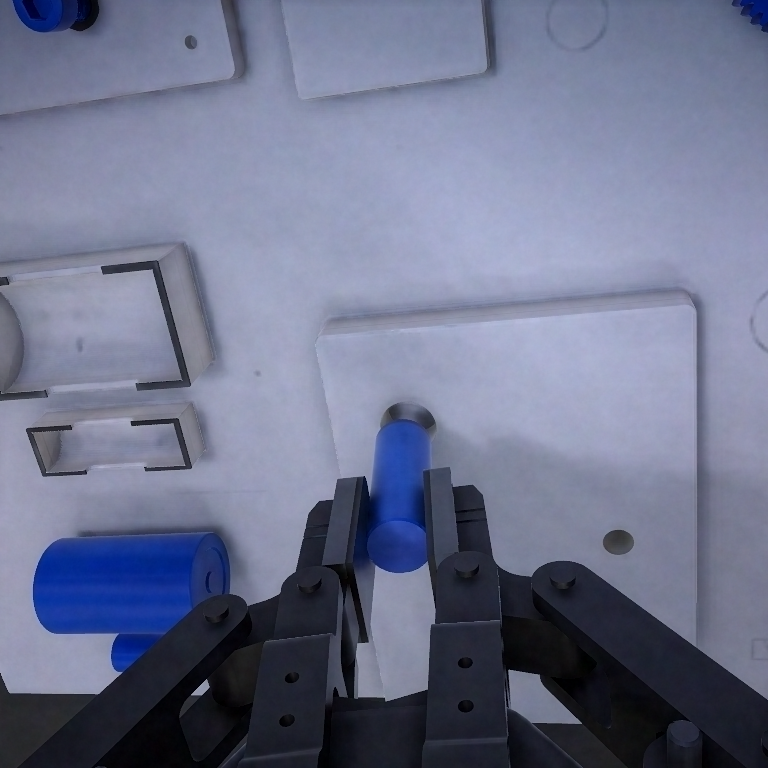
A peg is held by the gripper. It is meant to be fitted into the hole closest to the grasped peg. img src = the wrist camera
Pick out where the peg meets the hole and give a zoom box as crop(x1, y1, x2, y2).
crop(250, 350, 470, 570)
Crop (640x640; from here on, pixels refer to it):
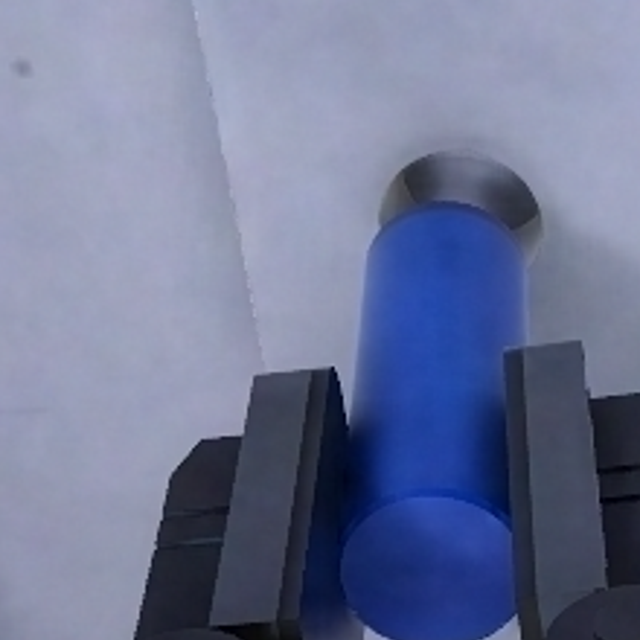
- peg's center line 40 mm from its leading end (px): x=437, y=505
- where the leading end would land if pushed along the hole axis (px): x=458, y=226
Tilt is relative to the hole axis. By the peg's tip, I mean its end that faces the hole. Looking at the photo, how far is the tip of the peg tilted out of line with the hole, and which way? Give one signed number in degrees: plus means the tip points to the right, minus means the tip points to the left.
-7°
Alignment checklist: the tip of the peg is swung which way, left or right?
left
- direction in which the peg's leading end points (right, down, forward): [0.04, -0.43, 0.90]
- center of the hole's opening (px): x=460, y=225
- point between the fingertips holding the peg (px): x=434, y=493
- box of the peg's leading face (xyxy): [365, 198, 526, 339]
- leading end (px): x=445, y=270
